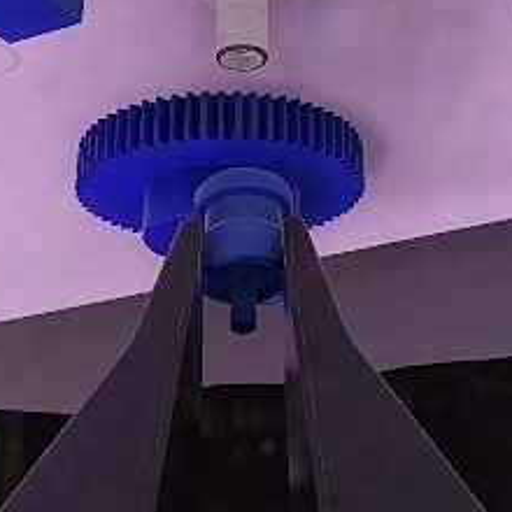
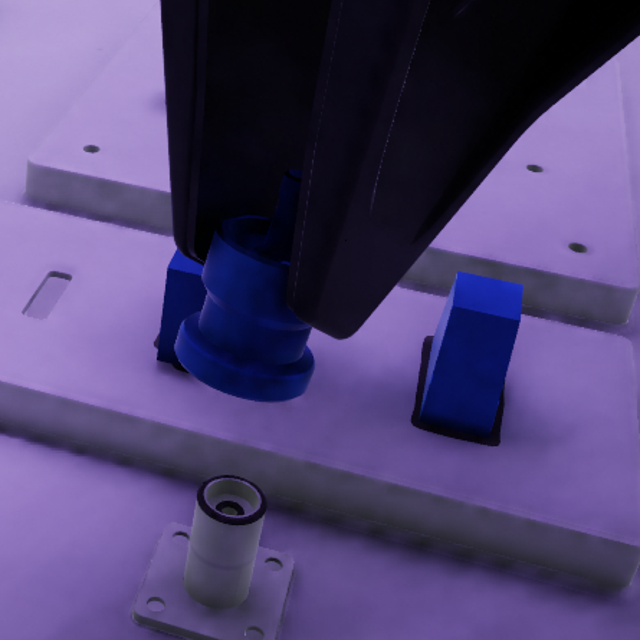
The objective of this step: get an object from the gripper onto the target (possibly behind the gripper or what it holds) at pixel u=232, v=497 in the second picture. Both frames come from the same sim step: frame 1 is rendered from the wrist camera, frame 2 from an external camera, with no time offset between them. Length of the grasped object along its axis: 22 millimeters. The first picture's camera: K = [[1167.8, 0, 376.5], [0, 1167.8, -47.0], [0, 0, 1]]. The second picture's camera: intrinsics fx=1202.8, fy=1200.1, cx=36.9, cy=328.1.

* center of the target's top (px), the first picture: (242, 60)
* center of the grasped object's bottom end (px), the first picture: (243, 194)
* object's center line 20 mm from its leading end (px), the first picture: (243, 313)
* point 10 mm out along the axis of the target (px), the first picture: (242, 116)
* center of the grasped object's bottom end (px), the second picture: (239, 368)
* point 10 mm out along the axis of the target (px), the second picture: (244, 433)
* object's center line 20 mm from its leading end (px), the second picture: (296, 197)
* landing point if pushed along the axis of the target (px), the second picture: (214, 511)
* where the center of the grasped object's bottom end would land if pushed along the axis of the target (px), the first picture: (244, 70)
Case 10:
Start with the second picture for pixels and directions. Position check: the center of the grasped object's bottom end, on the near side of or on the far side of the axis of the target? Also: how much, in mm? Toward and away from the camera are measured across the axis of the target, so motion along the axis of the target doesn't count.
near side, 3.1 mm
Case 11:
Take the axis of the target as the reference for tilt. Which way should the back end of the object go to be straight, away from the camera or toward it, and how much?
Toward the camera, 10.7 degrees.
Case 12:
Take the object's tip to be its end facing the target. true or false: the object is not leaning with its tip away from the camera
true
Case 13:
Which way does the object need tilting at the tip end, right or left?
Right
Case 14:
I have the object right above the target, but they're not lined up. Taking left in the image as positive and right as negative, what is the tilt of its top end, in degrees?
-7.3°
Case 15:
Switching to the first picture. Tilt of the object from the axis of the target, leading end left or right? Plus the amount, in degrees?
0.0 degrees
